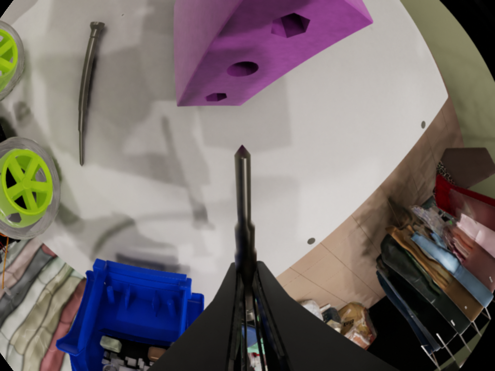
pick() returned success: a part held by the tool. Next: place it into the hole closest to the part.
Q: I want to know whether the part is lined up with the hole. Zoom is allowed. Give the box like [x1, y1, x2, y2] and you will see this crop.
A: [120, 10, 380, 270]
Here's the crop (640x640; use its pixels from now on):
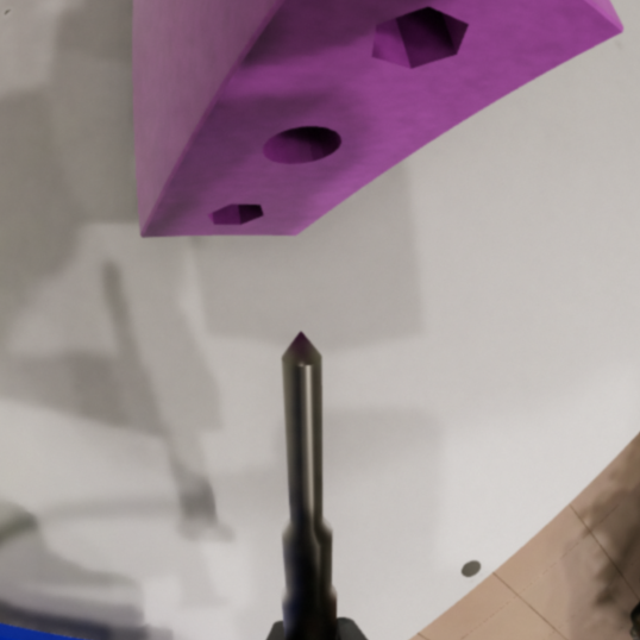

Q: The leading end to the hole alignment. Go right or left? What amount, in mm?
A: right, 3.2 mm

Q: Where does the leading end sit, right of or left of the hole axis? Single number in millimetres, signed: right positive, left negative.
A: -3.2

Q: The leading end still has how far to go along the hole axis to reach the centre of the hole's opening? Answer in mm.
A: 20.2 mm

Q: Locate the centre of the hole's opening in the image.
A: [302, 146]

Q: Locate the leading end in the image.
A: [300, 330]

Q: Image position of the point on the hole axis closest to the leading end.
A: [330, 321]

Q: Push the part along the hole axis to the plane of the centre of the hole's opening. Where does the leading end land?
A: [275, 162]

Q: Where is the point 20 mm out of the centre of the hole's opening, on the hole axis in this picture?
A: [330, 319]

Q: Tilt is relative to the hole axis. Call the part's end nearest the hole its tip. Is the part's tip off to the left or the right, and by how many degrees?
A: The right, 7°

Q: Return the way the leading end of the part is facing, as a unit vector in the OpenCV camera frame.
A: [-0.01, -0.84, -0.55]

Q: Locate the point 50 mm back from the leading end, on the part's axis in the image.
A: [309, 617]

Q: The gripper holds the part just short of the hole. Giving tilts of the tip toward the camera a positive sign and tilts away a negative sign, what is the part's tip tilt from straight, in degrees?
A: +30°

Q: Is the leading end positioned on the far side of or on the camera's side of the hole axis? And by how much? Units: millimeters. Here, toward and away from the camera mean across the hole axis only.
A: far side, 3.1 mm

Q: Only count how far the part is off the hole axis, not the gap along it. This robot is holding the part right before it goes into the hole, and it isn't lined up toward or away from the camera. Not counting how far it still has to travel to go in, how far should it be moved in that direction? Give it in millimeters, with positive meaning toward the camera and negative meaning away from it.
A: +3.1 mm

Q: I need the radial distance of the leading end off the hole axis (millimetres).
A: 4.5 mm
